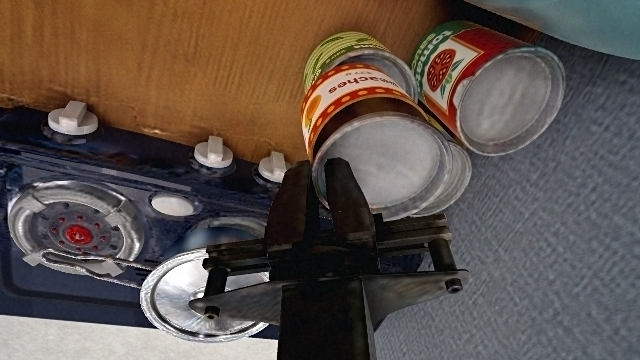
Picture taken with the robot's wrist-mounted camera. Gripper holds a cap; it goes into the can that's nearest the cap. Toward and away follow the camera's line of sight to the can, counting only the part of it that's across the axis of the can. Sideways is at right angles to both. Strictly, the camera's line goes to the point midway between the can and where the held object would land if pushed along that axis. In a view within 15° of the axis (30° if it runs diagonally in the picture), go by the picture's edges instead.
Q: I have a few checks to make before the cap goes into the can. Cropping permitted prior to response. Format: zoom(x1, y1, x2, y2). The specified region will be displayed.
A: zoom(250, 20, 500, 270)
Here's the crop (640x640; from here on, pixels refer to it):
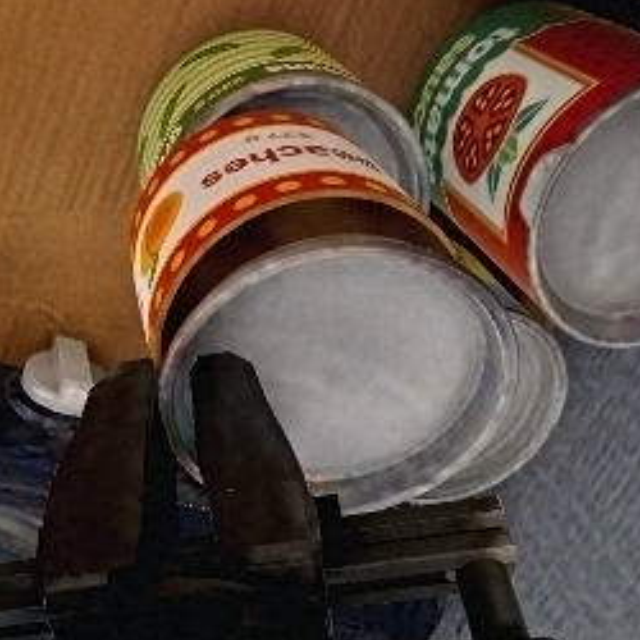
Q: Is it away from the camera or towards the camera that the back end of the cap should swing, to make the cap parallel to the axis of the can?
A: Towards
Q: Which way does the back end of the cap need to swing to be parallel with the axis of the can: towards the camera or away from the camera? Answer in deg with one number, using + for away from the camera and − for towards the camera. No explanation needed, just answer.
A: -5
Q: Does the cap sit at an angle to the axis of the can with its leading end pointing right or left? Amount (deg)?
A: 9 deg right
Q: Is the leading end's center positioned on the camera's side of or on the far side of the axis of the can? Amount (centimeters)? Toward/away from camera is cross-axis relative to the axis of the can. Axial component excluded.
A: 0.04 cm to the far side
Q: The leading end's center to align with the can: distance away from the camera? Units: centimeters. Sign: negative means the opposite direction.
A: -0.04
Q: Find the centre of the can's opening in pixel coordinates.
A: (315, 345)
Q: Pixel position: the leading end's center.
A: (330, 368)
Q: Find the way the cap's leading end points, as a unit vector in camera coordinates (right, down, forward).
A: [-0.04, -0.66, 0.75]
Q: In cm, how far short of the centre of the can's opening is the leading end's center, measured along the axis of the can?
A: 0.91 cm
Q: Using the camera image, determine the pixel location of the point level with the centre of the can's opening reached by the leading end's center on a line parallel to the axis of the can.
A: (318, 345)
